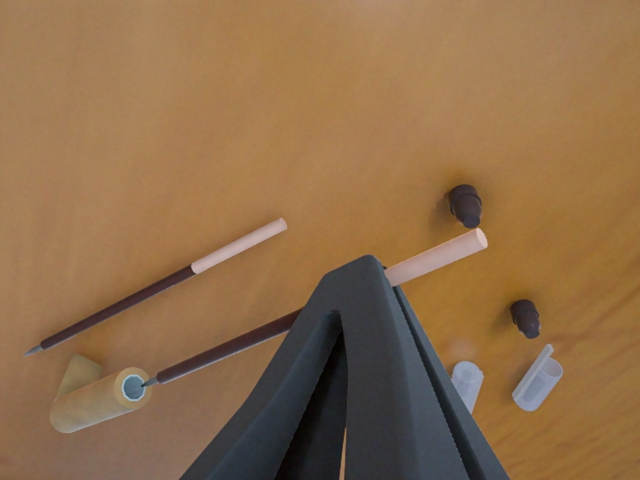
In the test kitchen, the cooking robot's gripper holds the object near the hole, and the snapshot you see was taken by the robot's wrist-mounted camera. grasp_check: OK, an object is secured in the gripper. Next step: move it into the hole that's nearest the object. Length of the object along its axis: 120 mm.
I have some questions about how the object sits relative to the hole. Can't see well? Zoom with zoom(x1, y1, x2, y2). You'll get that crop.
zoom(90, 330, 190, 430)
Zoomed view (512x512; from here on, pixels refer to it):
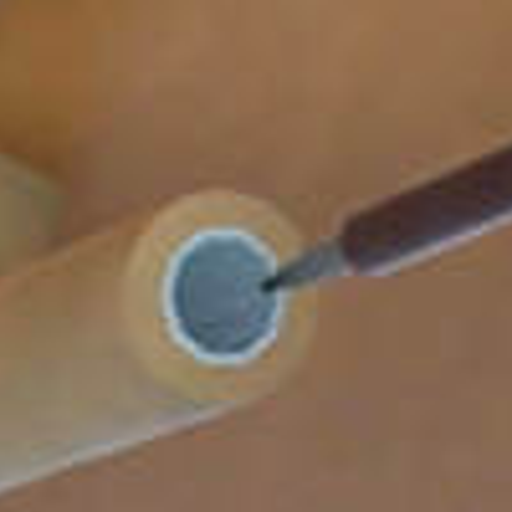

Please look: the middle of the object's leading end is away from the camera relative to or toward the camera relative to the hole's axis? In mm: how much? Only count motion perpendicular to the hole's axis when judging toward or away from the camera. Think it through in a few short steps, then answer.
Leading end at (261,288), hole at (224,295)
Gap along the axis ≈ 0.6 mm
Pushed straight in, it lands at (256,290)
Its miss has a component of 31.5 px away from the camera
Scale that way ≈ 14.95 px/mm
Offset = 31.5 / 14.95 = 2.1 mm
So: 2.1 mm away

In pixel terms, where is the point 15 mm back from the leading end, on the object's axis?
(397,229)

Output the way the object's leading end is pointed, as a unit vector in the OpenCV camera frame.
[-0.72, 0.39, 0.58]

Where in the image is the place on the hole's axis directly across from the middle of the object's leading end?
(230,293)
